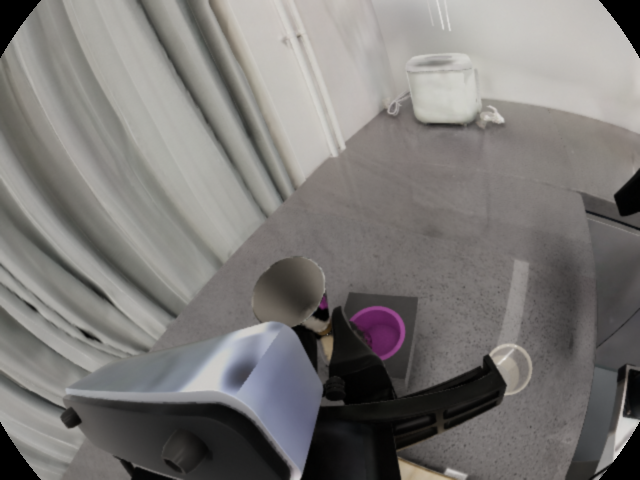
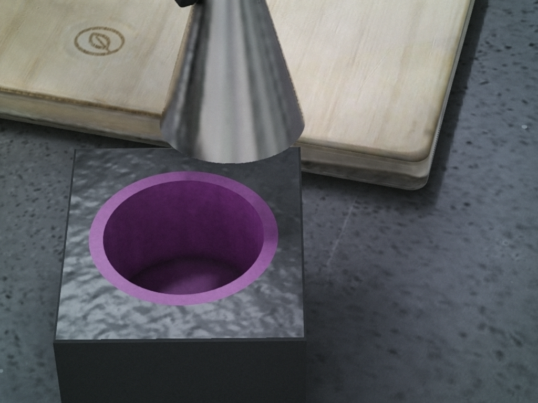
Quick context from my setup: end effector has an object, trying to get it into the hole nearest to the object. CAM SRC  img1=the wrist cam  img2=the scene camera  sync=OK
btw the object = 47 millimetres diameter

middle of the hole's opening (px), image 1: [374, 332]
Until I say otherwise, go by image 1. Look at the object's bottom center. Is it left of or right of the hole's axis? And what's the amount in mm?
left, 29 mm
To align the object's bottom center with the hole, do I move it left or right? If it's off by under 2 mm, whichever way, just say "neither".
right
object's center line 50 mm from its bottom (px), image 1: [327, 329]
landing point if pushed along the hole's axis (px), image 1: [351, 355]
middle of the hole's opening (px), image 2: [183, 235]
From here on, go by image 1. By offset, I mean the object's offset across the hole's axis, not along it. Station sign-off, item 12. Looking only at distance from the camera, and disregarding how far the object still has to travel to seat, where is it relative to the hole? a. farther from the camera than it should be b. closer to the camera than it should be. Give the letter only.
b
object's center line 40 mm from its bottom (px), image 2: [229, 14]
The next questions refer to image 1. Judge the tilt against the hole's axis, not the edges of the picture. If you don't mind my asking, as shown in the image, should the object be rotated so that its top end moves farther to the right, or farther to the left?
Its top end should move 4° farther to the right.
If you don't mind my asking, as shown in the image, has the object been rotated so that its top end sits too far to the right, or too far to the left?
Its top end sits 4° too far to the left.
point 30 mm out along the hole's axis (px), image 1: [369, 319]
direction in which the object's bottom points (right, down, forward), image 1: [0.35, 0.59, 0.73]
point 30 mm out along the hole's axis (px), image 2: [179, 167]
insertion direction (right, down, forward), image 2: [0.01, 0.72, 0.69]
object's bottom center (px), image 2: [232, 121]
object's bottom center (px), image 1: [345, 346]
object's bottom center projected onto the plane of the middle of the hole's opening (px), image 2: [234, 178]
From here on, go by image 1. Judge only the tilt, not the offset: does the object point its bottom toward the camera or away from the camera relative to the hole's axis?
away
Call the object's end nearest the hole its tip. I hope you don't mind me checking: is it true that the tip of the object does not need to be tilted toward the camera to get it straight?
No
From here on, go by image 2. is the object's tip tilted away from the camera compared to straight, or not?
no
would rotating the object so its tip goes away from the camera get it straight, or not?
yes
